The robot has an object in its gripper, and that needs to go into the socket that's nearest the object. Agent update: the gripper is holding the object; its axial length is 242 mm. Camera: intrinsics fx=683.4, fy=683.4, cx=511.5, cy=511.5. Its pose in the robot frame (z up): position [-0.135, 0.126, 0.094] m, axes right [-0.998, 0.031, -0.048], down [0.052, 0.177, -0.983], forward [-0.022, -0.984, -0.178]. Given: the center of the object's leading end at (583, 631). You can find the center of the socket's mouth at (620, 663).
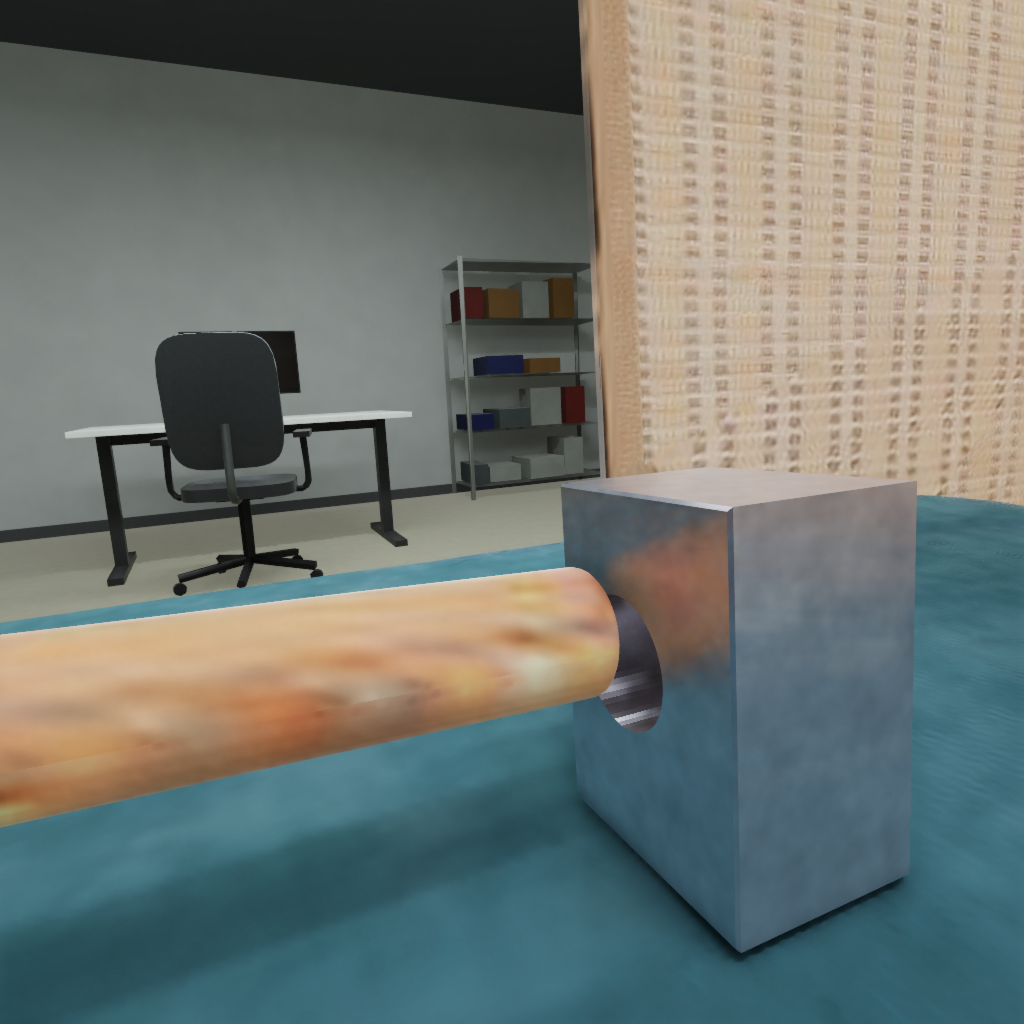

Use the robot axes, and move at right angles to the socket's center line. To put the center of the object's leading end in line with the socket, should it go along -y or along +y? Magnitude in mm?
3.4 mm +y
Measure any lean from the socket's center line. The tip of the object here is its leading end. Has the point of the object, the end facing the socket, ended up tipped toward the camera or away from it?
Away from it
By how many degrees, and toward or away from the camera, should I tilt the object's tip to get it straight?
5 degrees, toward the camera.
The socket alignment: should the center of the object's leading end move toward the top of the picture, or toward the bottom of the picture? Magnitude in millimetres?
7.7 mm down
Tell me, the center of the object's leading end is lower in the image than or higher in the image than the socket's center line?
Higher
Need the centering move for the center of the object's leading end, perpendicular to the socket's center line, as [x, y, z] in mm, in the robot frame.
[-1.4, 3.4, -6.8]
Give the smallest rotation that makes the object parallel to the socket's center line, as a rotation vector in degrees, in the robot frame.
[-1, 4, -4]
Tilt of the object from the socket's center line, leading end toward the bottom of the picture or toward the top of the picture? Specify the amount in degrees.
2° down
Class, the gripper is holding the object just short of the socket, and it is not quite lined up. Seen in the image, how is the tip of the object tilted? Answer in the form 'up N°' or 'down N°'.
down 2°
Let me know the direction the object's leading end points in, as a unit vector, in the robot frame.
[-0.90, -0.43, -0.07]
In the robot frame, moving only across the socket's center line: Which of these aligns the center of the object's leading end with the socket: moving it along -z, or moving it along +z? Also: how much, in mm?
6.8 mm -z
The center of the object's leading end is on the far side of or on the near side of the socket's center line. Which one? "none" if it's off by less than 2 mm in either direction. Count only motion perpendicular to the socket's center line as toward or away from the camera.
none
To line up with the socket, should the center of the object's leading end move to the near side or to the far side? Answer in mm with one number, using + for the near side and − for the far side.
0.5
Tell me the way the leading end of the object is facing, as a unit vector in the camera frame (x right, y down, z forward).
[0.89, -0.06, 0.46]
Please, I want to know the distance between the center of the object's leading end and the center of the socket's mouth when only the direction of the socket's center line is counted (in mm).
6.1
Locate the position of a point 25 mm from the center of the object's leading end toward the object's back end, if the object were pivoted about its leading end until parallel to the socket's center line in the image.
(466, 656)
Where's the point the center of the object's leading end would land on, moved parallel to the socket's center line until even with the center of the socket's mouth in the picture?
(610, 625)
